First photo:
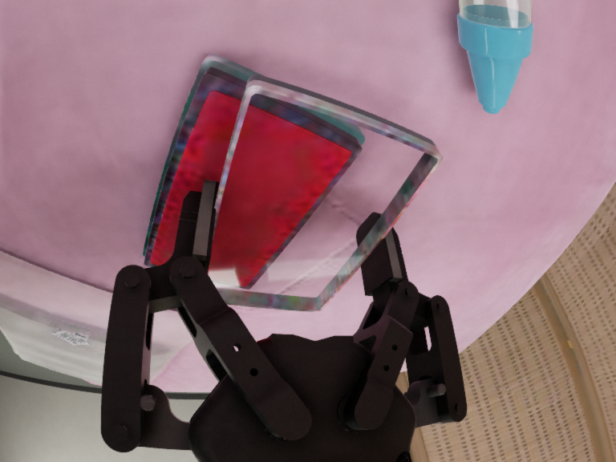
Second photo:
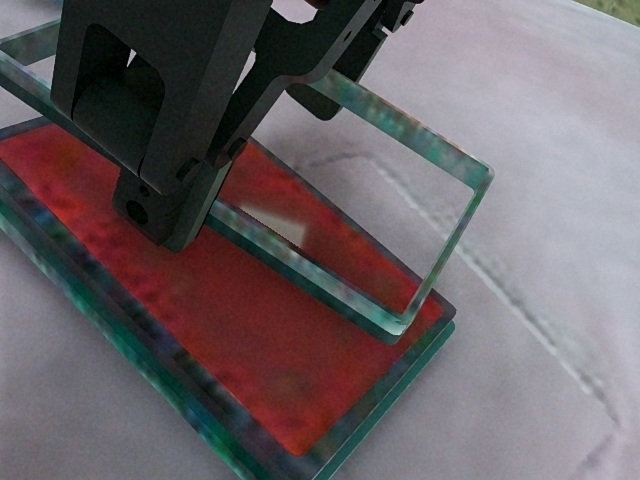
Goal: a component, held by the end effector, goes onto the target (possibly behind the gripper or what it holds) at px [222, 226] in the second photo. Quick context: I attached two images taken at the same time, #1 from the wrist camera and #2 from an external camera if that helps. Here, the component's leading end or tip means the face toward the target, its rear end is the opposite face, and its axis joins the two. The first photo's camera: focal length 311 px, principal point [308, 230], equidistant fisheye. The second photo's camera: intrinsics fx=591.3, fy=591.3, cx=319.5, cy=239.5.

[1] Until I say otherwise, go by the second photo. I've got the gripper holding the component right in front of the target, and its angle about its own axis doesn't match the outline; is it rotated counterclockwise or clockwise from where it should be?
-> It's rotated 10° counterclockwise from where it should be.
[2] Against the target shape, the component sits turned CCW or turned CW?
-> CCW
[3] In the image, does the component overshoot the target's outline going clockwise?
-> No.
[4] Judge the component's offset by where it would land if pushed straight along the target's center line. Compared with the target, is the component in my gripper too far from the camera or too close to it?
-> It's too far from the camera.
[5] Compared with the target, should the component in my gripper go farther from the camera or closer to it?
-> It should go closer to the camera.
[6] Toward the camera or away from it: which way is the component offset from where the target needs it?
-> Away
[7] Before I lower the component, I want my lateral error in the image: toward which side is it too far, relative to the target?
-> The right.
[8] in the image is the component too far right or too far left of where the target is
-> too far right
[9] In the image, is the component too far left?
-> No
